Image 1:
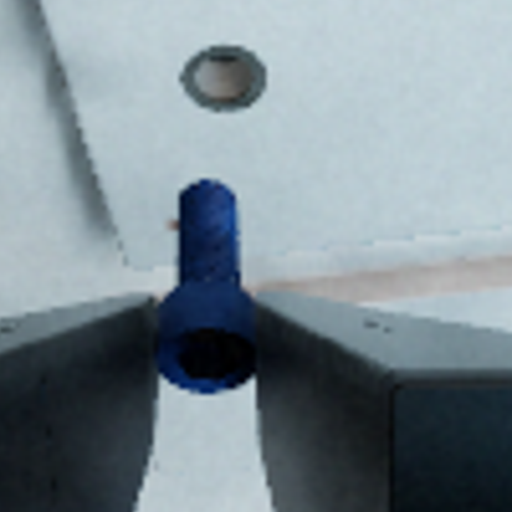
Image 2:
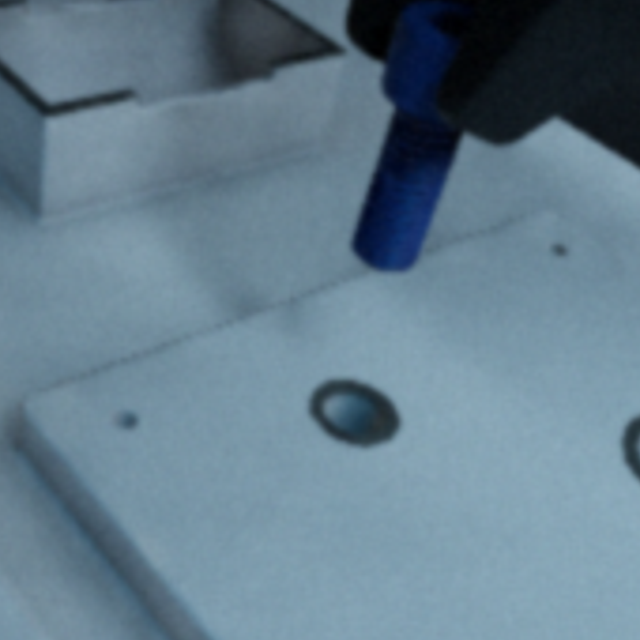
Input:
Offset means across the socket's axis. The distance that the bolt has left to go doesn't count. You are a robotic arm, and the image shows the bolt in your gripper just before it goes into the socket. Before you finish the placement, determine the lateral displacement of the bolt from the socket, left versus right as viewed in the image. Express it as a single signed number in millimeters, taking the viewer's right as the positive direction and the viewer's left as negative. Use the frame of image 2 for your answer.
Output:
-3.0 mm
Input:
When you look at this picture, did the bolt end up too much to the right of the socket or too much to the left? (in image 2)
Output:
left
